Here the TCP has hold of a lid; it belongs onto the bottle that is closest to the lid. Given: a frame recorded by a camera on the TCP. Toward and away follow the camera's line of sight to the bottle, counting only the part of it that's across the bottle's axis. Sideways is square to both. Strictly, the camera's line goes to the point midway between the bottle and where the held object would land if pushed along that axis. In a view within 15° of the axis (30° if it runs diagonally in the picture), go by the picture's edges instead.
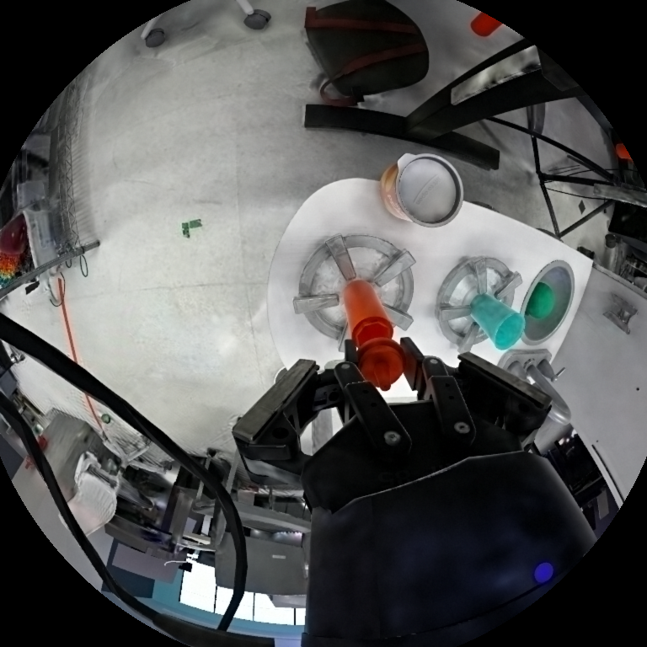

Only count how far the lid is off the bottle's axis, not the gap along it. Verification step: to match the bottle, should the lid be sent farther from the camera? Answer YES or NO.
YES
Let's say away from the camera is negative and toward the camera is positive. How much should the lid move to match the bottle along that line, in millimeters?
-4.0 mm
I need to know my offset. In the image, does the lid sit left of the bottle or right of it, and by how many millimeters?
Left of it, 1.8 mm
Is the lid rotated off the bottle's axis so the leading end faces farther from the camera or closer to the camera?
farther
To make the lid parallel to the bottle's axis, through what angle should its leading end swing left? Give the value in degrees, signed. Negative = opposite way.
+0.3
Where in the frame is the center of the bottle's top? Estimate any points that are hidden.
(373, 337)
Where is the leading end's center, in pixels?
(379, 361)
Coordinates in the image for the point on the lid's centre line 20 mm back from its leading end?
(384, 376)
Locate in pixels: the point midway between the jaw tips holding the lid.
(376, 350)
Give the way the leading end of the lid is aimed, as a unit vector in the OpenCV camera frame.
[0.06, -0.32, 0.95]
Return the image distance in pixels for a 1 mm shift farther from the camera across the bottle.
1.0
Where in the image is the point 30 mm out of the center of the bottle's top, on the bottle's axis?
(382, 361)
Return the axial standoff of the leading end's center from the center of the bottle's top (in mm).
33.4
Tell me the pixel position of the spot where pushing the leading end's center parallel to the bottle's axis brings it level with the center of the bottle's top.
(370, 334)
